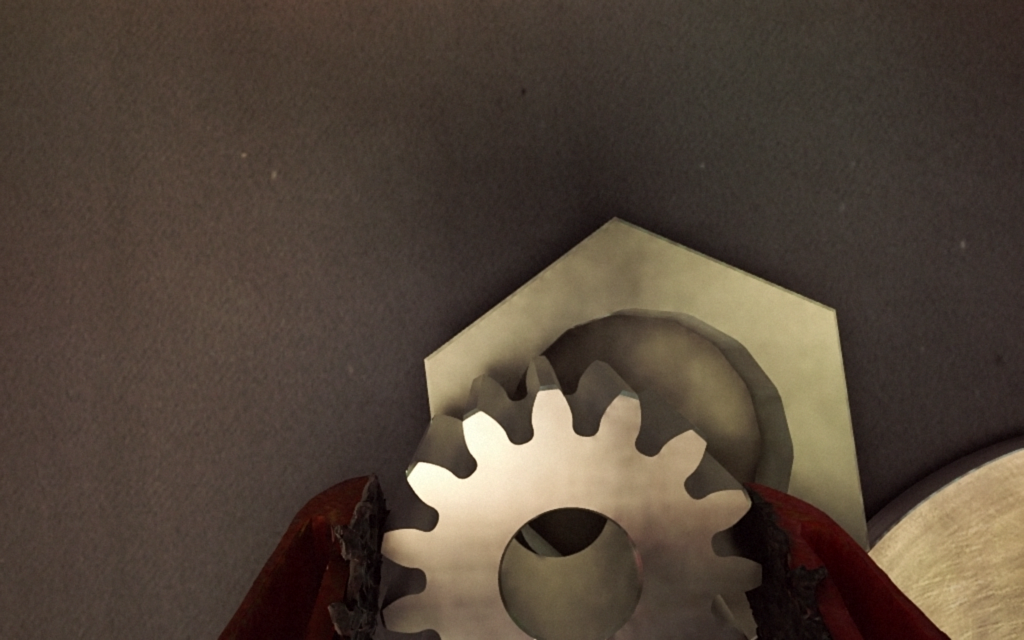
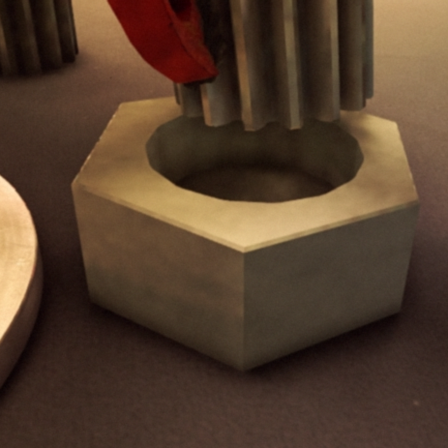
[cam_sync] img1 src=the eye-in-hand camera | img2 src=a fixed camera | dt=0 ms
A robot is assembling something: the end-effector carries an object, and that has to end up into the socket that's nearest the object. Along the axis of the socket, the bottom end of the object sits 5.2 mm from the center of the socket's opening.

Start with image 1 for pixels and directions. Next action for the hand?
Tilt the object's rear end 8° up in the image, pivoting on its leading end. Shift the object 14 mm right and 6 mm up in the image. Then guide it straight in.
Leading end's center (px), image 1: (555, 504)
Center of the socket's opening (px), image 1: (646, 454)
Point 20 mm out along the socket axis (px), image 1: (674, 473)
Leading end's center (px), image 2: (276, 97)
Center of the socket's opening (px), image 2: (257, 147)
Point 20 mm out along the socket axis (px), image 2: (259, 50)
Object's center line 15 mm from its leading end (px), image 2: (270, 26)
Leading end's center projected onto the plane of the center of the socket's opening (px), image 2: (275, 118)
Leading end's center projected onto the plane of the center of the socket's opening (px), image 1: (553, 497)
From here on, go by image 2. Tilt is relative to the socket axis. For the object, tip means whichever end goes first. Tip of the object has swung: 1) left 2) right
2
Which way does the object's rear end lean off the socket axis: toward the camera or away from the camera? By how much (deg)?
Away, 5°
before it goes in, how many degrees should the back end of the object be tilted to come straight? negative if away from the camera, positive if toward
+5°
